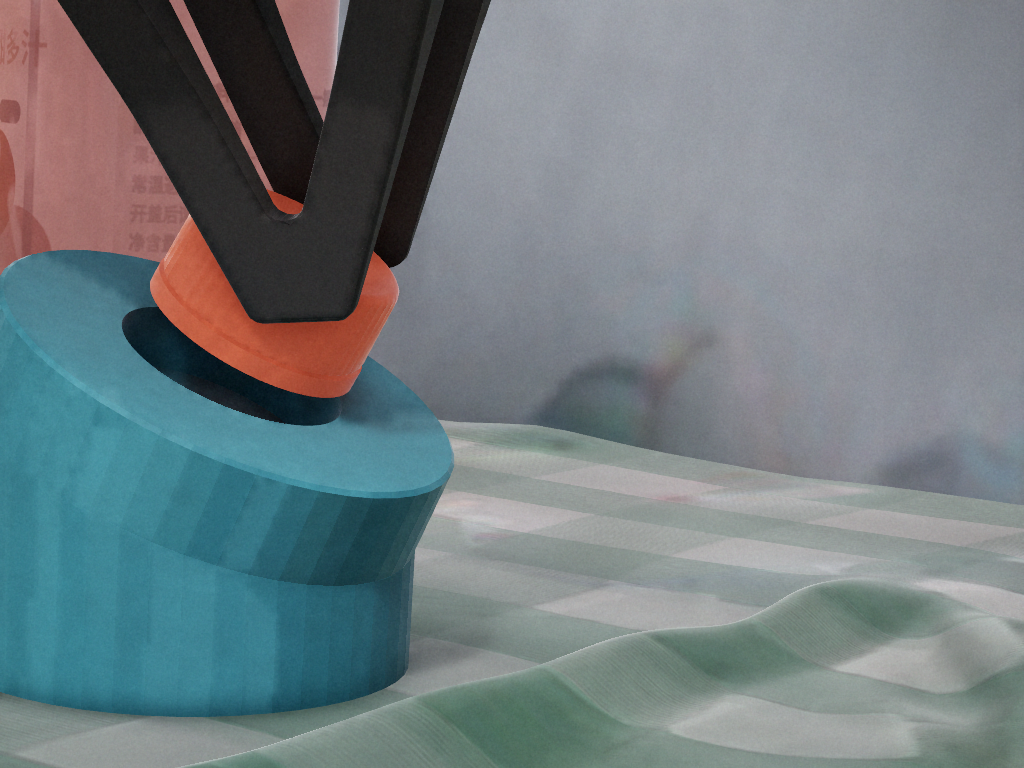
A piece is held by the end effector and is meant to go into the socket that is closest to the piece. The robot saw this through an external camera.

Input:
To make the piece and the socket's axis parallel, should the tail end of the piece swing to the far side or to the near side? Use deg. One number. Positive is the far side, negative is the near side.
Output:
1
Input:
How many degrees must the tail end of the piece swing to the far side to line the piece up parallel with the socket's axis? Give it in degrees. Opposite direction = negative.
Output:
1
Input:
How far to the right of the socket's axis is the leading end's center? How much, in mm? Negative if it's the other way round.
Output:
0.7
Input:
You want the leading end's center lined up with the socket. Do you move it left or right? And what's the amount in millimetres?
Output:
left, 0.7 mm
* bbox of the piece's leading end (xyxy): [150, 269, 352, 397]
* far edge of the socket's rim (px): (248, 330)
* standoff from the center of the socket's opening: 3.7 mm
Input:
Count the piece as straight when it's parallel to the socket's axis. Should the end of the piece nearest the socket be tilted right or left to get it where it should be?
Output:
right
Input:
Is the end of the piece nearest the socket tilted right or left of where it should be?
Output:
left
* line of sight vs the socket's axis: 70°
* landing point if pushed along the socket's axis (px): (242, 354)
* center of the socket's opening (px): (233, 364)
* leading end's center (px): (252, 332)
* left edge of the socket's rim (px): (123, 317)
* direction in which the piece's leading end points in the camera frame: [-0.49, 0.82, 0.30]
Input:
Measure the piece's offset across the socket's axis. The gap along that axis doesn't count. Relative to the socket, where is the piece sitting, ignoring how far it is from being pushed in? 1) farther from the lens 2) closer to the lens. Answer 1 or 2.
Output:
1
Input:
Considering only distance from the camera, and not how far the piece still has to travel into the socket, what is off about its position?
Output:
It is too far from the camera
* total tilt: 5°
